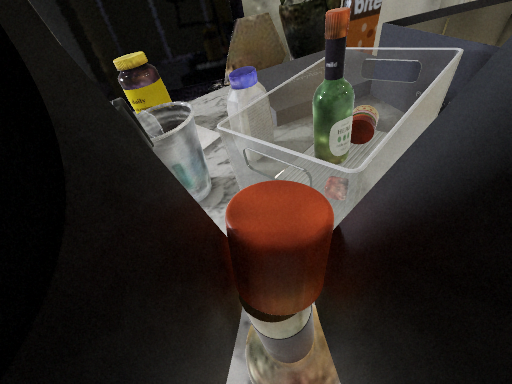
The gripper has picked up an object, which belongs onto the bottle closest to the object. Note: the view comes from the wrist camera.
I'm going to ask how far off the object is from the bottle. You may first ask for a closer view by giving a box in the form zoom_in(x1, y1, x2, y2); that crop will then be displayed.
zoom_in(190, 170, 360, 340)
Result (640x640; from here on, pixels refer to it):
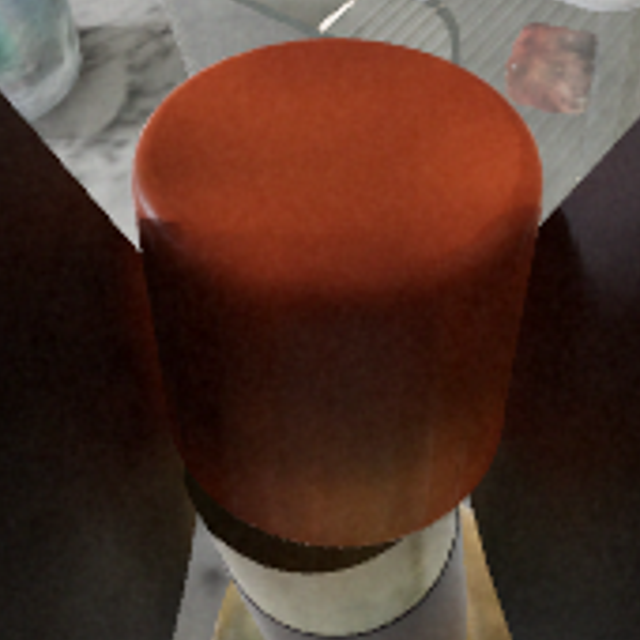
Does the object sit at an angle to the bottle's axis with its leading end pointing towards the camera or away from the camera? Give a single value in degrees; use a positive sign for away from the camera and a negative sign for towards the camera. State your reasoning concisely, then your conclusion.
Leading end at (331, 380)
20 mm back along its center line: (334, 161)
If it were straight, that would be at (287, 208)
The difference has a component of 37.5 px away from the camera
At about 13.8 px/mm, that's 37.5 / 13.8 = 2.7 mm
Its top leans asin(2.7 / 20) = 8° that way, so its leading end points towards the camera
Answer: -8
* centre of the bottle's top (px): (310, 422)
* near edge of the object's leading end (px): (386, 545)
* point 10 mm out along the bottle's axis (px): (290, 356)
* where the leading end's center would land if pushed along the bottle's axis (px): (340, 412)
